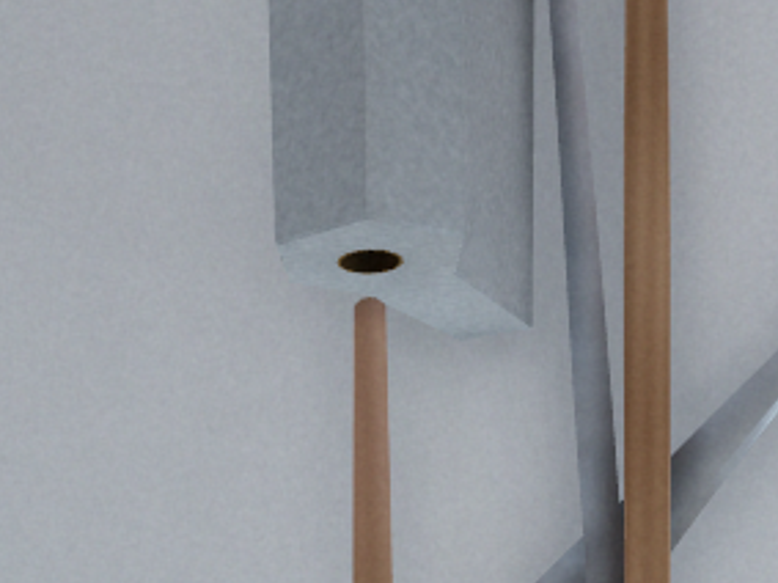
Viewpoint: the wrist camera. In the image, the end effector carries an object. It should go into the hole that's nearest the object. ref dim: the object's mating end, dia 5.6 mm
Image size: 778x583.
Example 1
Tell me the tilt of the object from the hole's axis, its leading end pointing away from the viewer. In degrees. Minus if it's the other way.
+7
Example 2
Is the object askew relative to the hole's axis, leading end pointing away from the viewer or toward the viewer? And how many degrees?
away, 7°
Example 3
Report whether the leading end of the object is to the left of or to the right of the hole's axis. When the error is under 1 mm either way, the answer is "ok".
ok
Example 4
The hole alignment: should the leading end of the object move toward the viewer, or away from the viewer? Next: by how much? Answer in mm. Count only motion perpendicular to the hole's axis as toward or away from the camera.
toward, 0.3 mm
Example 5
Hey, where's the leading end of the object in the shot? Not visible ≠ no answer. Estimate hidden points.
[369, 302]
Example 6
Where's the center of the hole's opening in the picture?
[370, 262]
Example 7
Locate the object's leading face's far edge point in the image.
[369, 309]
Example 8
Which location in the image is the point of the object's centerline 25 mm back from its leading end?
[371, 481]
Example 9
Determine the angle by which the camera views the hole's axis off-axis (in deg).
70°
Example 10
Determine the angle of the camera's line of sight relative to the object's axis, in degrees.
66°
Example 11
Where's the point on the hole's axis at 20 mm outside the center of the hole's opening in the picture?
[372, 410]
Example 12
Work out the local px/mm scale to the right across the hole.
7.2
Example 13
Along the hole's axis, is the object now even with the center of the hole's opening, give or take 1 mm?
no
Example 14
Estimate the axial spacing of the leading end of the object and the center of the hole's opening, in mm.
5.3 mm
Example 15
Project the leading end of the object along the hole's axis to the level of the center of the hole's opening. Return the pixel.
[369, 263]
